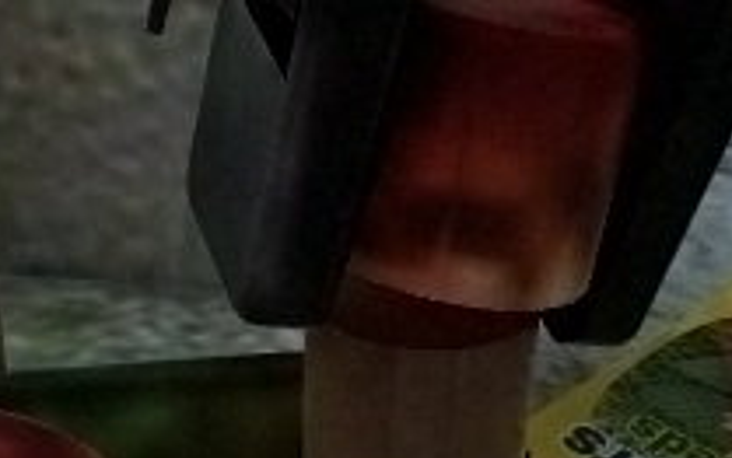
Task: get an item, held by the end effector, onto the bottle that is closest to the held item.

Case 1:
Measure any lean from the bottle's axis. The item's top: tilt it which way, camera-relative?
Toward the camera.

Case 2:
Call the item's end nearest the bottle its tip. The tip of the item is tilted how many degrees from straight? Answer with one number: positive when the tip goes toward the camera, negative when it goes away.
+5°

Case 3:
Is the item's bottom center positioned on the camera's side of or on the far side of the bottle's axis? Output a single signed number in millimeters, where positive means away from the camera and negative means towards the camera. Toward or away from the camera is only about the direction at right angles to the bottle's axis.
-2.8

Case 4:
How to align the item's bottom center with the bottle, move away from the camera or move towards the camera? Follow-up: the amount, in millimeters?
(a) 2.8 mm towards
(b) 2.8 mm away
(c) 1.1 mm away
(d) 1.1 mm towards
b

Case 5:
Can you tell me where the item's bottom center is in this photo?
(443, 247)

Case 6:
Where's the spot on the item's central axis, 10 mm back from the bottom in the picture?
(469, 130)

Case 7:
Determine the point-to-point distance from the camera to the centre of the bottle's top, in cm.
14.4 cm

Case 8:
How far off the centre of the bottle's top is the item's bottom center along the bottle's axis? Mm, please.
5.6 mm

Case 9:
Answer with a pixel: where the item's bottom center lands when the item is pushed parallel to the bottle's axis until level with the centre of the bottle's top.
(439, 307)

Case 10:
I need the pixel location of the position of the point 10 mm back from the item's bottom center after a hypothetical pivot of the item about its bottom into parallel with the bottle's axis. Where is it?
(450, 131)
